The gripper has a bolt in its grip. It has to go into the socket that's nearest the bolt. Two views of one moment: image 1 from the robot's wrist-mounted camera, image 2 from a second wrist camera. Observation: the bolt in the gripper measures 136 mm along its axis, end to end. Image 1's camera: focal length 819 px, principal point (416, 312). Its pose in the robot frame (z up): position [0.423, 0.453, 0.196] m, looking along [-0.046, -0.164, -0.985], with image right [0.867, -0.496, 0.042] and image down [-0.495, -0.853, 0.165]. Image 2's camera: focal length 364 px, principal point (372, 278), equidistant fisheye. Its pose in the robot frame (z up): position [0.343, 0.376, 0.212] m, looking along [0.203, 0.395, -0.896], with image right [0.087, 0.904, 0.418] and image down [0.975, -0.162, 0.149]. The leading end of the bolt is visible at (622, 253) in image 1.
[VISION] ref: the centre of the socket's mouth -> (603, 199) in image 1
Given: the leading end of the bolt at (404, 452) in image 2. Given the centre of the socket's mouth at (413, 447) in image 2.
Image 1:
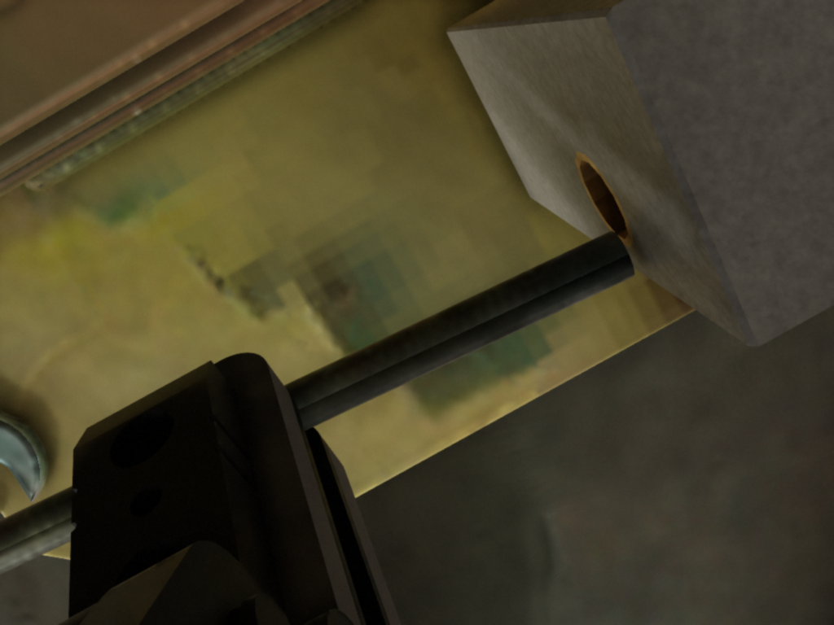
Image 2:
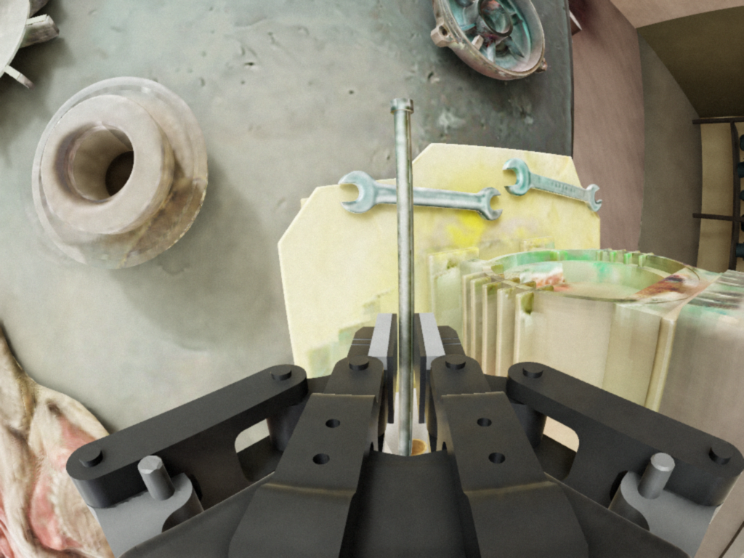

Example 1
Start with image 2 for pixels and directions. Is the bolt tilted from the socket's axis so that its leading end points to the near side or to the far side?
near side

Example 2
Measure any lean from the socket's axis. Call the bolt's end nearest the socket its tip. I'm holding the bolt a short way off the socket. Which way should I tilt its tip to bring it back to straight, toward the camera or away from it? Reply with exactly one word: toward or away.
away
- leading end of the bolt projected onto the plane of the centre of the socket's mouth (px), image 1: (635, 246)
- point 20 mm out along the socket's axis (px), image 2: (411, 409)
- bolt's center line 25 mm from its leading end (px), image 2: (405, 402)
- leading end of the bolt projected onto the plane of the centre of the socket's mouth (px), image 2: (405, 455)
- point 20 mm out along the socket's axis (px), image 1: (453, 285)

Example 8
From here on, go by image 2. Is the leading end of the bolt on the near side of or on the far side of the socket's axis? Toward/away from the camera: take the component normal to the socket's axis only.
near side
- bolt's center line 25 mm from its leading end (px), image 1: (422, 348)

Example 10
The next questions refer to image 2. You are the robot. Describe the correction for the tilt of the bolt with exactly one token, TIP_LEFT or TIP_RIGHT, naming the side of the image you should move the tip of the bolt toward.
TIP_RIGHT

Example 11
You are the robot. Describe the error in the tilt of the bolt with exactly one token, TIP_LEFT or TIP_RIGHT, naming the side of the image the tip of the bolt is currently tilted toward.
TIP_LEFT

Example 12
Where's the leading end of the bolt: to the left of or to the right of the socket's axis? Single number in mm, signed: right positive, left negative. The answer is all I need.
-3.6

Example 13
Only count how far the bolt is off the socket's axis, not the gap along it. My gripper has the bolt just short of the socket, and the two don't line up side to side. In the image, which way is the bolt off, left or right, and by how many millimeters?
Left, 3.6 mm

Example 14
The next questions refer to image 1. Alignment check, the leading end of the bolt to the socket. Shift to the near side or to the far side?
far side

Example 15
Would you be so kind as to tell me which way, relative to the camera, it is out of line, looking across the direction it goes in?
Toward the camera

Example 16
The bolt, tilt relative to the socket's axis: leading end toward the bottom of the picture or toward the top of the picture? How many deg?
4.2° down

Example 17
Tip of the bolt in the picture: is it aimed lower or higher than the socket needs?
lower
